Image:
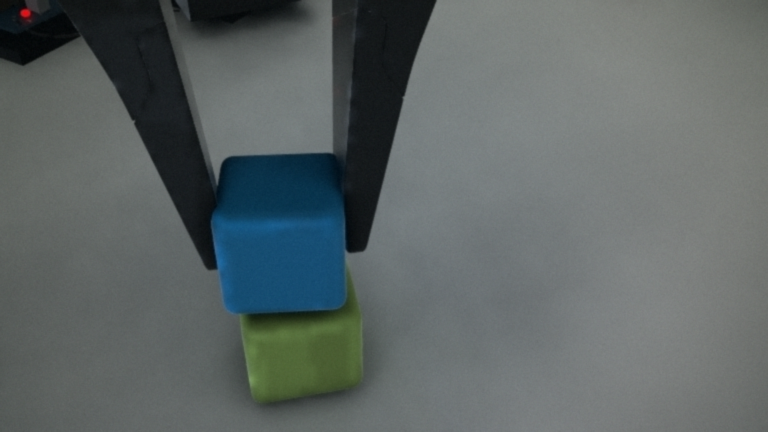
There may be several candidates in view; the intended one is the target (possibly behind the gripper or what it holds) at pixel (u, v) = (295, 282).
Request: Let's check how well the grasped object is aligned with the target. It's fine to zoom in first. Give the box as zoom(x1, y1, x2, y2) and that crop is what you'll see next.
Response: zoom(160, 130, 420, 390)
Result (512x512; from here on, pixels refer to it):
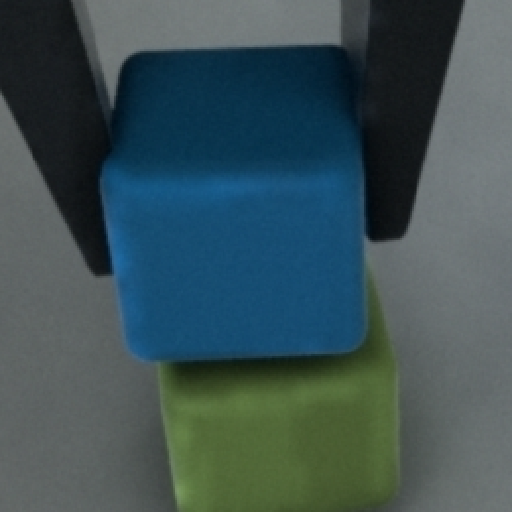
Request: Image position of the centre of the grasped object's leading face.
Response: (250, 291)
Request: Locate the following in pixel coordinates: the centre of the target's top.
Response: (266, 300)
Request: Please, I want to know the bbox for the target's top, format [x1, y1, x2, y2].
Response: [148, 216, 394, 396]
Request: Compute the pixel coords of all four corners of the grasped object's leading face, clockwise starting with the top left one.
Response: (146, 229), (356, 220), (365, 360), (129, 372)
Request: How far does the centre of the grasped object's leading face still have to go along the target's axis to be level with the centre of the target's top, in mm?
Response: 1 mm
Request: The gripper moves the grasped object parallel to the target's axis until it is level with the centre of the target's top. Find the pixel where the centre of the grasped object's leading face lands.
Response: (250, 299)
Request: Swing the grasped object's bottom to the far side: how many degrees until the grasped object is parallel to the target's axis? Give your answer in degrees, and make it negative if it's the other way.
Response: 4
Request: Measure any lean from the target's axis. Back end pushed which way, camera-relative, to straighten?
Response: Toward the camera.
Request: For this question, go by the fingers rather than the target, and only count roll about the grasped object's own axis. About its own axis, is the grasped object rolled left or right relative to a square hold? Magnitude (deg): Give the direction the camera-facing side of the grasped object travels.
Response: Left, 7 degrees
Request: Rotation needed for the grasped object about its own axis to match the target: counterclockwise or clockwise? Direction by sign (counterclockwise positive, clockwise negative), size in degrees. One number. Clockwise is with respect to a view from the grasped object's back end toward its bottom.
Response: 8
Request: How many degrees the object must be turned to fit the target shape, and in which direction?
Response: 8° counterclockwise
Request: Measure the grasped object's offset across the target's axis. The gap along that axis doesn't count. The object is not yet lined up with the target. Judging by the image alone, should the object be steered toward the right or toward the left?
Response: Toward the right
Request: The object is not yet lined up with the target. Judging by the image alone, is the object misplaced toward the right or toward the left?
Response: Toward the left
